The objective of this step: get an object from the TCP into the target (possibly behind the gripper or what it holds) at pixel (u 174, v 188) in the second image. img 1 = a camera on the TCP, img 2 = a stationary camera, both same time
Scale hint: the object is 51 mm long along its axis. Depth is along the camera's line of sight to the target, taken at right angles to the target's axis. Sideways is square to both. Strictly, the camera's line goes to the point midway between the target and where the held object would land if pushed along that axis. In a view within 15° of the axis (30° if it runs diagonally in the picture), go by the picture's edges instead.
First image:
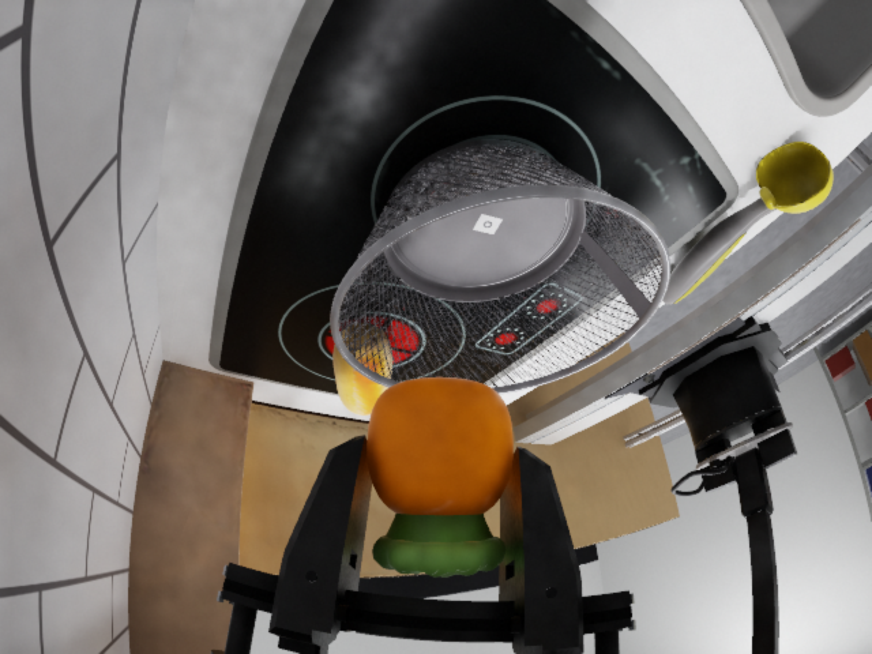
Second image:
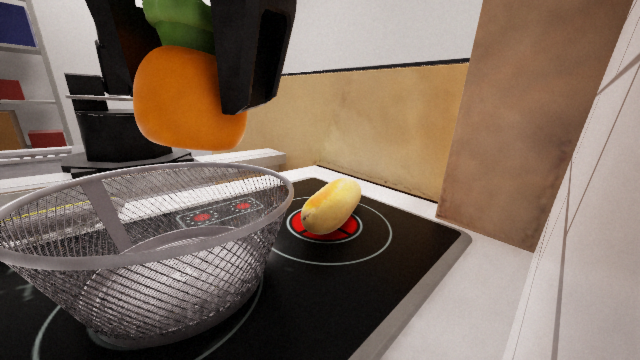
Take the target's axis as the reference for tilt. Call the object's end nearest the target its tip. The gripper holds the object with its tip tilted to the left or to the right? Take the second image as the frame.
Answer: The tip is tilted to the left.
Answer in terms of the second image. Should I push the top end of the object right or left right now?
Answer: Left
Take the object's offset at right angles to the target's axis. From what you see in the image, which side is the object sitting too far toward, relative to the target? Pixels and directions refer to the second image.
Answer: The right
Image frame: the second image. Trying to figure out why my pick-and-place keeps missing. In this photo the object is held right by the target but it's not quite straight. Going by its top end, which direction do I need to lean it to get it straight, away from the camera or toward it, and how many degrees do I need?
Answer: Toward the camera, 1.9°
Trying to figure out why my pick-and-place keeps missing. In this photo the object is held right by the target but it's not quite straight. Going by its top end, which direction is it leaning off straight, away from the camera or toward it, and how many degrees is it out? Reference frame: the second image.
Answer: Away from the camera, 1.9°
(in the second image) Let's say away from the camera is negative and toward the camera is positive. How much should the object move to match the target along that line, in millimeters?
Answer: -26.9 mm
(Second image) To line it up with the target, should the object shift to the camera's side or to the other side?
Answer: the other side
